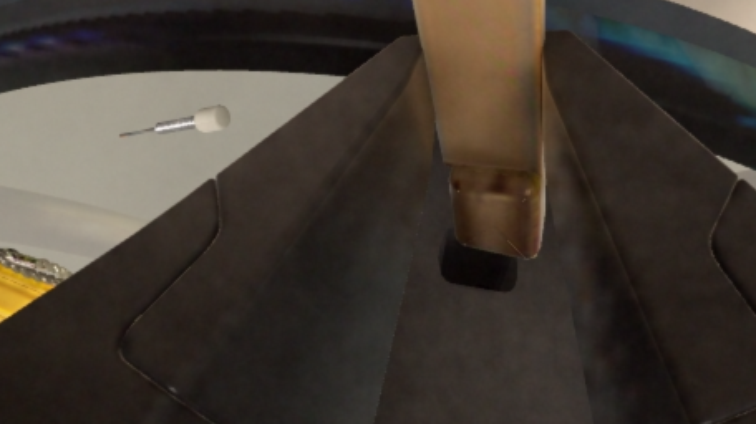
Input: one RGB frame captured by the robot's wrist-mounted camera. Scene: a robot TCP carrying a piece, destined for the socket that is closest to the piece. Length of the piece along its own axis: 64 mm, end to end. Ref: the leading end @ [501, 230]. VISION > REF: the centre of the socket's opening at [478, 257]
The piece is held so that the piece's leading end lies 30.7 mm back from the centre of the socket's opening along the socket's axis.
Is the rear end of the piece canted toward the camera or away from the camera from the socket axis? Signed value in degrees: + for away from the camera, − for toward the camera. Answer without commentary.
+1
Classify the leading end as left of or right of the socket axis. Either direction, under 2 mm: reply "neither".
Right
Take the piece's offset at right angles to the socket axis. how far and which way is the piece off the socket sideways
3 mm right
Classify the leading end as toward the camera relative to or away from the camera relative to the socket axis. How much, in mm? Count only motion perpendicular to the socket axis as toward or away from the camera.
Toward, 10 mm
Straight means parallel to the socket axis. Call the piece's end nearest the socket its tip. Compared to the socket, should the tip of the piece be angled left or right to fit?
Left.
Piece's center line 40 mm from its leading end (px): [486, 53]
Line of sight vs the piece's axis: 34 degrees
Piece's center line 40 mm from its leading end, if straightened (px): [553, 69]
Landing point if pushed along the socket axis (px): [478, 301]
